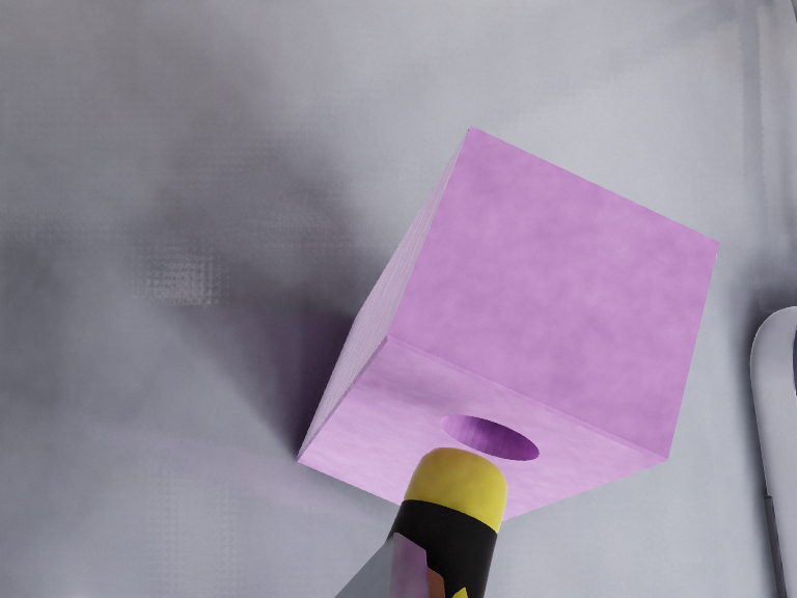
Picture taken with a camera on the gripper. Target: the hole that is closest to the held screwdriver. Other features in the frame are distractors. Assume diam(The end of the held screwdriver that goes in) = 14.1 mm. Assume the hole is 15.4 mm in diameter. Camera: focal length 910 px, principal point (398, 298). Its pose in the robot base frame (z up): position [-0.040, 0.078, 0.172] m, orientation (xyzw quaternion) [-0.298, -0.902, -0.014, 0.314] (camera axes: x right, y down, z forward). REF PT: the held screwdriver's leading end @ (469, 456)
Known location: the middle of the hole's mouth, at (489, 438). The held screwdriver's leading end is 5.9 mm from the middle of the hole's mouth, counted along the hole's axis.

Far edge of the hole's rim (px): (483, 452)
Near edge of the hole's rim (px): (494, 422)
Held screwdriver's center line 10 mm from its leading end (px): (447, 525)
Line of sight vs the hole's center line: 72 deg
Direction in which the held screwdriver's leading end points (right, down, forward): [0.33, -0.85, 0.41]
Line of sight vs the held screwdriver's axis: 73 deg
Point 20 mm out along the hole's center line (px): (446, 568)
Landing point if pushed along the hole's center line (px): (482, 418)

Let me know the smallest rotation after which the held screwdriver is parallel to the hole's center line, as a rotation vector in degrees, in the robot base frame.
[0, 0, 0]

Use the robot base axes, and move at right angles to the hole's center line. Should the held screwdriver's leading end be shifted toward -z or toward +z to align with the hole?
-z

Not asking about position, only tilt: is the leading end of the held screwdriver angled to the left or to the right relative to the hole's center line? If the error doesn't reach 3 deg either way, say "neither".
neither

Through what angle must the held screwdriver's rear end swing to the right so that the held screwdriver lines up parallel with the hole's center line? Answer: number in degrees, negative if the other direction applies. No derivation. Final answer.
-1

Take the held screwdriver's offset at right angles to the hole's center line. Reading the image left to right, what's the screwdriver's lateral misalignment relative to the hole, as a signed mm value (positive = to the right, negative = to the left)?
-1.8 mm

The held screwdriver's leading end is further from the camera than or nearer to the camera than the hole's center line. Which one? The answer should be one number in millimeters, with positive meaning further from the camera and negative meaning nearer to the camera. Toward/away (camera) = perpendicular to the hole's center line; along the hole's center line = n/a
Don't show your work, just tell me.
-7.3

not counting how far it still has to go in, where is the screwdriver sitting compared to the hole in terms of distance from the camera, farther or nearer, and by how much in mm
nearer, 7.3 mm

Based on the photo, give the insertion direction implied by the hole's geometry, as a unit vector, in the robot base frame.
[-0.90, -0.43, 0.00]
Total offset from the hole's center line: 7.6 mm
